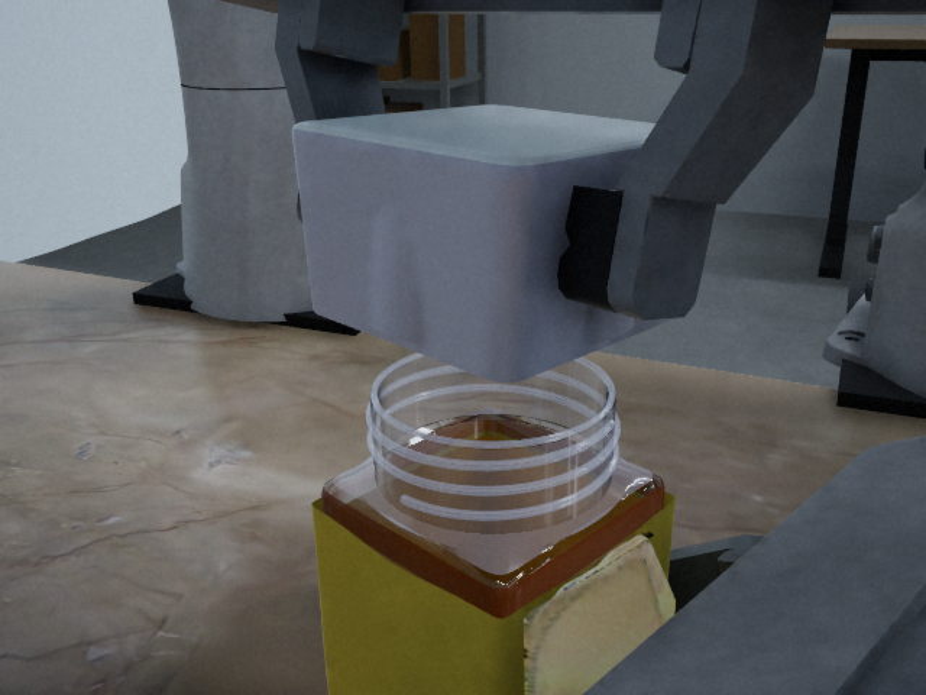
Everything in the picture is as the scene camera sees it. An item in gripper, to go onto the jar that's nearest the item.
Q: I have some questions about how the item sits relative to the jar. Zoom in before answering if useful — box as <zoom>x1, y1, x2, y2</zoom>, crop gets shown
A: <zoom>250, 0, 770, 520</zoom>
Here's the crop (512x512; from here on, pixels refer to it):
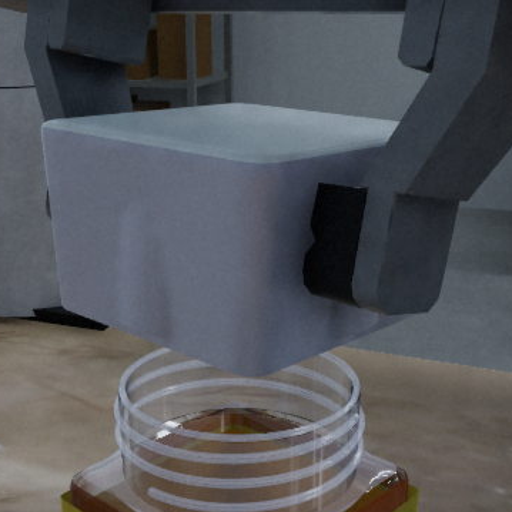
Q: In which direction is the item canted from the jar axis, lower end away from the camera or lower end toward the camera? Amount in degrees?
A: toward, 2°
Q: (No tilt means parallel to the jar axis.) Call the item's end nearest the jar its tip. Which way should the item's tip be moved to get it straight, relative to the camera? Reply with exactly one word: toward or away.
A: away
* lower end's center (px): x=241, y=307
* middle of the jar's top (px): x=238, y=379
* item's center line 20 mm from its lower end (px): x=245, y=205
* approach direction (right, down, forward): [0.02, 0.92, 0.38]
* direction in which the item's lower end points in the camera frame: [-0.02, 0.94, 0.35]
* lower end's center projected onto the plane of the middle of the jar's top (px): x=242, y=379
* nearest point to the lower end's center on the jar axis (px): x=238, y=307
